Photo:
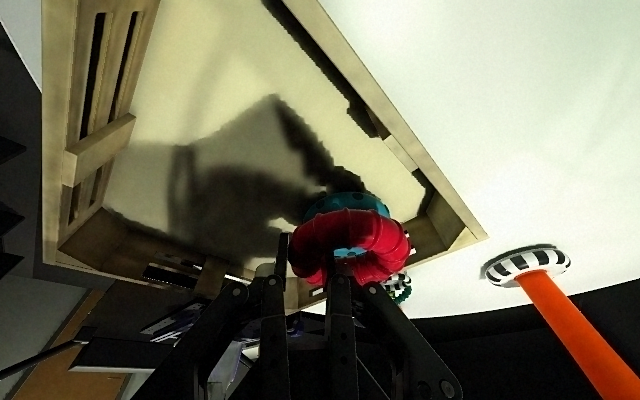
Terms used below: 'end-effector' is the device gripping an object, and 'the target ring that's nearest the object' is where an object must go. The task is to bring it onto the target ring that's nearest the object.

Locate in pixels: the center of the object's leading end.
(344, 238)
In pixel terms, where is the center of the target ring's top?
(347, 238)
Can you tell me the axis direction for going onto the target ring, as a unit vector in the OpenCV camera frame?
[-0.03, -0.70, 0.71]
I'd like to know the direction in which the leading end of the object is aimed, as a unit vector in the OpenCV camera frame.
[-0.02, -0.71, 0.70]
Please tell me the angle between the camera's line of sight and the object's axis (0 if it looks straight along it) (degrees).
57
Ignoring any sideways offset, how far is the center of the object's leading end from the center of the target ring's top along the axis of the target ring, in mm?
22.3 mm
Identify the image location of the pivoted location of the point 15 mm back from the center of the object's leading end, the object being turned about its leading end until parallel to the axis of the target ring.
(347, 254)
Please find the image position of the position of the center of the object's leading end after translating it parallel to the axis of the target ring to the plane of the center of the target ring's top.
(341, 218)
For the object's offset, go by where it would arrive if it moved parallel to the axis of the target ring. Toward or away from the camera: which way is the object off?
Toward the camera
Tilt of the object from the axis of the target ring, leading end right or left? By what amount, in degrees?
1° right
